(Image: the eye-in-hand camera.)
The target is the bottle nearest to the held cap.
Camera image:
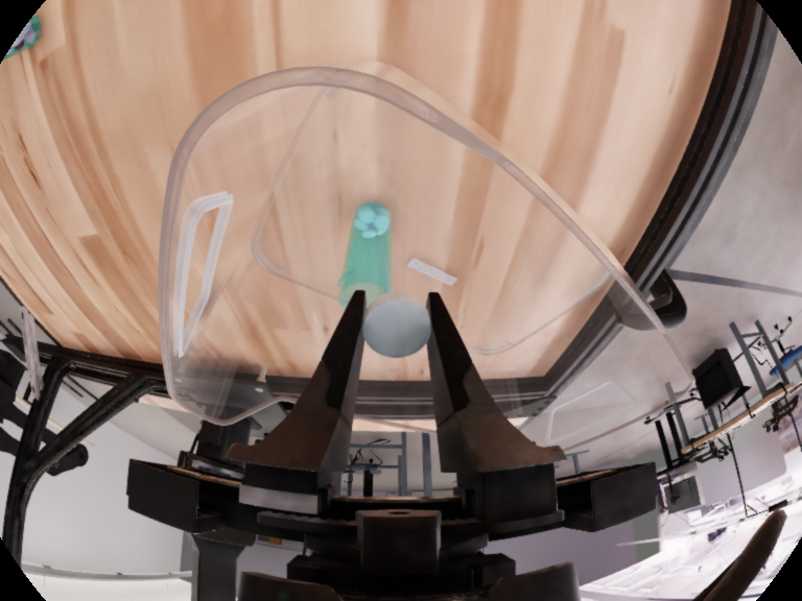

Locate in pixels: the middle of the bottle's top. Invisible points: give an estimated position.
x=365, y=300
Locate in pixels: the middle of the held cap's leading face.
x=396, y=321
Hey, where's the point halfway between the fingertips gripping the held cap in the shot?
x=396, y=297
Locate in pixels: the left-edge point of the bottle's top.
x=338, y=299
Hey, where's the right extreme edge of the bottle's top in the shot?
x=392, y=301
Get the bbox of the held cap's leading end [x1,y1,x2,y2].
[363, 291, 429, 349]
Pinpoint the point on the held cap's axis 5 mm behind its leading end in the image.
x=396, y=328
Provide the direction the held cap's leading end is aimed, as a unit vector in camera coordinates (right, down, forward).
[-0.02, -0.45, 0.89]
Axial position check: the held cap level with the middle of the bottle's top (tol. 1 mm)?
No
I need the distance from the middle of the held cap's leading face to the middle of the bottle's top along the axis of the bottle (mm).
11.1 mm
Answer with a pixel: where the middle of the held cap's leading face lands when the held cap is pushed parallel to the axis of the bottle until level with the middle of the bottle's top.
x=396, y=300
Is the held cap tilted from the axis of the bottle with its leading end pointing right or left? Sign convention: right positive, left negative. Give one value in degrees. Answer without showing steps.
+0.8
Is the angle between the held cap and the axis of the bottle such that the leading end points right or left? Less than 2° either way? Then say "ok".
ok
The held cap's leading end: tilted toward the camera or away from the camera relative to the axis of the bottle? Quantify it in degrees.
Away, 22.7°
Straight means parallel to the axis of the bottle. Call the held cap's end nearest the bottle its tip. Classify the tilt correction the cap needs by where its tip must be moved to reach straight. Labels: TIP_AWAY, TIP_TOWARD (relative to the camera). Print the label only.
TIP_TOWARD
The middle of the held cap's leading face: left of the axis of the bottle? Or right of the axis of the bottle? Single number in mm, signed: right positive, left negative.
+12.9
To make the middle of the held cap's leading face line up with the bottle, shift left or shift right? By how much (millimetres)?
Left, 12.9 mm
